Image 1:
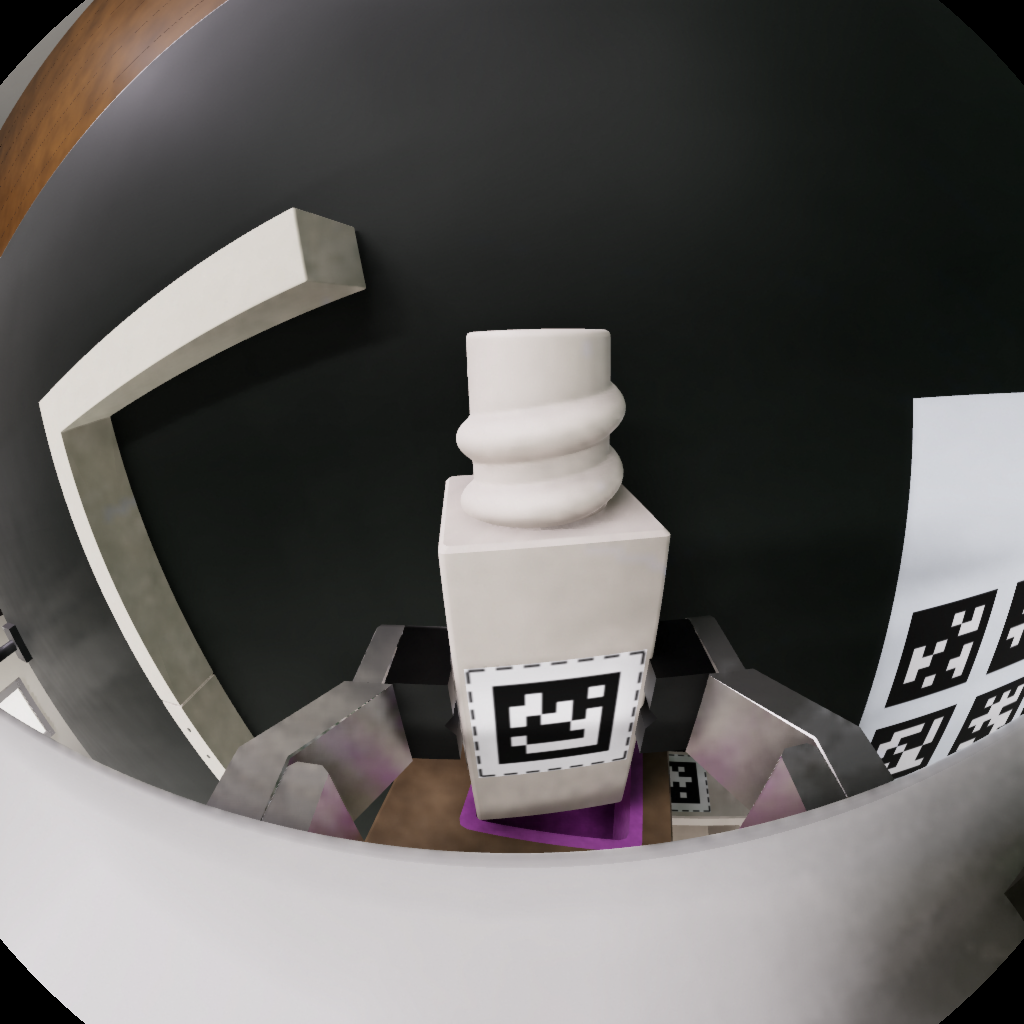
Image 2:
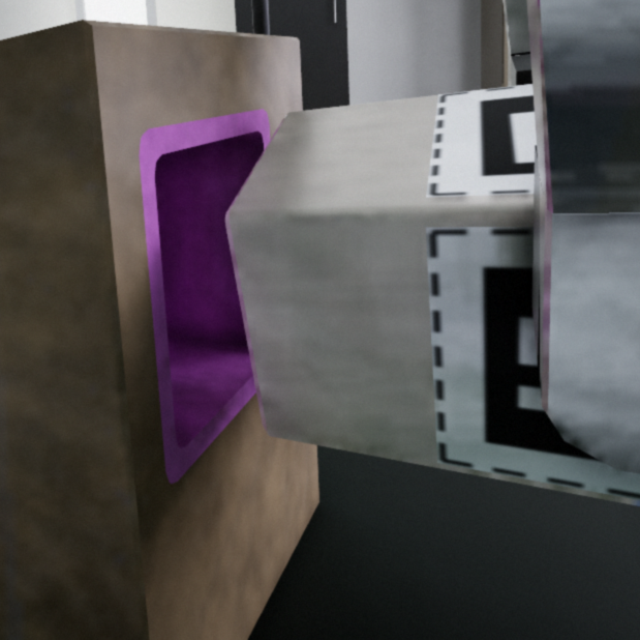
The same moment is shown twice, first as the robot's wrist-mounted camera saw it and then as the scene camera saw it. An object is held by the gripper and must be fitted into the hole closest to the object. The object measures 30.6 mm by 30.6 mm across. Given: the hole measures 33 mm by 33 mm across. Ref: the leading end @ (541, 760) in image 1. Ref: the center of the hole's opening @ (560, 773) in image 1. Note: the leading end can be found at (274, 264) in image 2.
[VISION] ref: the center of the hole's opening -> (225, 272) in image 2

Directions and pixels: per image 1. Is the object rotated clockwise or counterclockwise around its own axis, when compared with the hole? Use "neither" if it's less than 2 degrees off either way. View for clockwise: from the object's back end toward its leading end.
counterclockwise
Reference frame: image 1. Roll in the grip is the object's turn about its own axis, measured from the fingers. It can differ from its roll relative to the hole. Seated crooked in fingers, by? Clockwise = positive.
-7°
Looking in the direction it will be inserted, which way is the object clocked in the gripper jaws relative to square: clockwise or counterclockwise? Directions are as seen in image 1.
Counterclockwise
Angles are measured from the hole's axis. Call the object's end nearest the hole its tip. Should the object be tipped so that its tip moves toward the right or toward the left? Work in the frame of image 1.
Its tip should move toward the left.
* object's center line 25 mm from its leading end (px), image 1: (541, 683)
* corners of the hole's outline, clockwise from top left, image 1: (505, 714), (631, 730), (628, 840), (473, 818)
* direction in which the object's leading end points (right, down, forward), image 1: [0.03, 0.93, 0.37]
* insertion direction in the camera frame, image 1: [-0.04, 0.93, 0.38]
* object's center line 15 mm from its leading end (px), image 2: (418, 268)
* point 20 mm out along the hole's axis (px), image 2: (417, 285)
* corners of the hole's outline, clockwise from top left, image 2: (153, 156), (262, 129), (274, 352), (177, 455)
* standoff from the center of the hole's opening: 4 mm
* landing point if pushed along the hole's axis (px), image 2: (239, 262)
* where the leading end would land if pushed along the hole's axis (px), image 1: (539, 770)
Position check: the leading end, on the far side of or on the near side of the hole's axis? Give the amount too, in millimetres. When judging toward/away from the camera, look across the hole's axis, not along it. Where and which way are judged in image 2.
5 mm to the far side
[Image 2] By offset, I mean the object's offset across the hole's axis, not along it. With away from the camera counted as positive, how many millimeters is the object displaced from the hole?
5 mm
